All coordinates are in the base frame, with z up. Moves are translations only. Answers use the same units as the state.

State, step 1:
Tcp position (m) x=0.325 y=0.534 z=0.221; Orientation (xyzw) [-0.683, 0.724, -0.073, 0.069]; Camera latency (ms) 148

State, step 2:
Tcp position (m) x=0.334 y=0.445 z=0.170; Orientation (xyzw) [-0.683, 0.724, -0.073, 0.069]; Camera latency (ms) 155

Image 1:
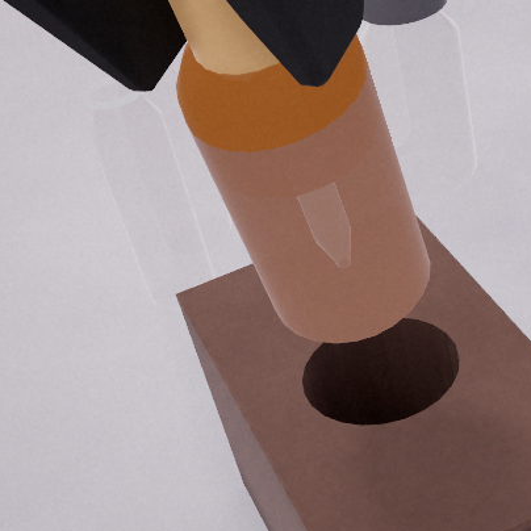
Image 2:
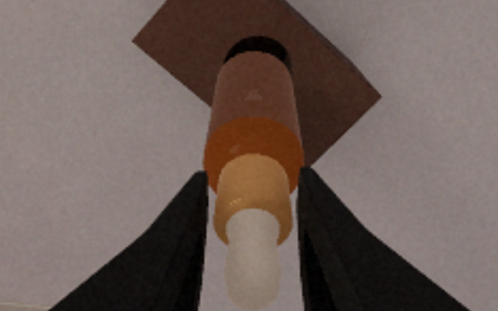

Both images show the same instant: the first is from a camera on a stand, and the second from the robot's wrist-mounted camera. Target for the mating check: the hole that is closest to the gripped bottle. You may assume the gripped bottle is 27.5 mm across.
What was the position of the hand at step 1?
x=0.325 y=0.534 z=0.221
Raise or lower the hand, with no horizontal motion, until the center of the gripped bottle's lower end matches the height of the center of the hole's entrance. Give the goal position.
x=0.334 y=0.445 z=0.151
